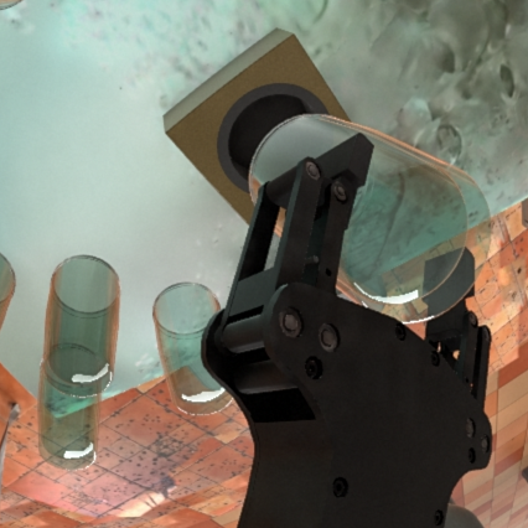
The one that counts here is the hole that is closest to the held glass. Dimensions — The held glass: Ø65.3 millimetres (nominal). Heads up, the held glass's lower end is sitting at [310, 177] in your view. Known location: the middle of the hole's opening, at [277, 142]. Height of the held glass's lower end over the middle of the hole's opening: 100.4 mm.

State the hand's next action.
Swing the held glass's rear end 11° toward the bottom of the picture, pivoting on its leading end. Shift the held glass 8.5 mm right and 15.8 mm toward the bottom of the picture. Then push it straight in.

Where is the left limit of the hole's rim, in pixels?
[228, 149]

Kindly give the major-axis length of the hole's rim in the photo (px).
99 px

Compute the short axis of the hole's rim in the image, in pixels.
89 px

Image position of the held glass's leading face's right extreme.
[368, 167]

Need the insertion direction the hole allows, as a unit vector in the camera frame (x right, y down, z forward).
[-0.37, -0.44, 0.82]

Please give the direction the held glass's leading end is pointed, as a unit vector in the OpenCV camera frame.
[-0.37, -0.26, 0.89]

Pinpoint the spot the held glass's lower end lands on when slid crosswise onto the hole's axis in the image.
[326, 201]

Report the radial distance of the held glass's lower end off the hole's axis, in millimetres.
17.9 mm
